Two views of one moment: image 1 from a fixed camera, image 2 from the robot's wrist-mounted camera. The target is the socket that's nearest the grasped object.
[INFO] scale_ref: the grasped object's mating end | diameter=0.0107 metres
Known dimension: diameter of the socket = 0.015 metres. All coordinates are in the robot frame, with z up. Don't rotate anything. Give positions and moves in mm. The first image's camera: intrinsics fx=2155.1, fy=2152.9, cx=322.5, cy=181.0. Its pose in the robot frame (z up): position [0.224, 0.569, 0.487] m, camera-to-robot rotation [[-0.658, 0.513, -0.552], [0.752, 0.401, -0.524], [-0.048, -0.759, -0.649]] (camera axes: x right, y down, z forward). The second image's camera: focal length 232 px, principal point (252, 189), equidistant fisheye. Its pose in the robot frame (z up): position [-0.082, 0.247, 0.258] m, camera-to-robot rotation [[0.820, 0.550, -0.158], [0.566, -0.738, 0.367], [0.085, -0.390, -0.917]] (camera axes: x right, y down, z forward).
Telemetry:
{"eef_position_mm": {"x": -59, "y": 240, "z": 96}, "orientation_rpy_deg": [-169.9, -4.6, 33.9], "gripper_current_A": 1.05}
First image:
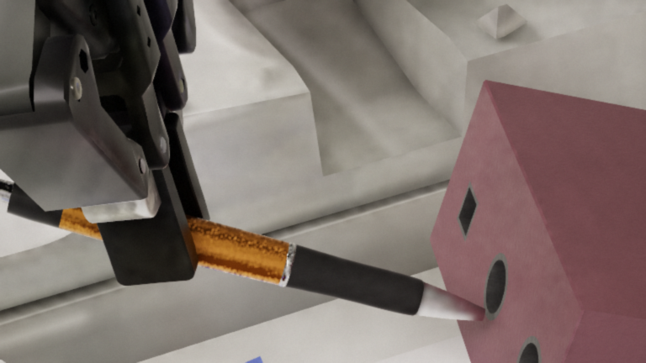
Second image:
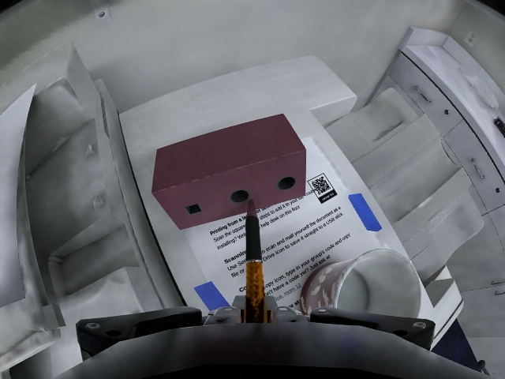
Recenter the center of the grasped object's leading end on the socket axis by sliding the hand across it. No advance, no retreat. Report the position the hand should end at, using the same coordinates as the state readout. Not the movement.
{"x": -66, "y": 234, "z": 99}
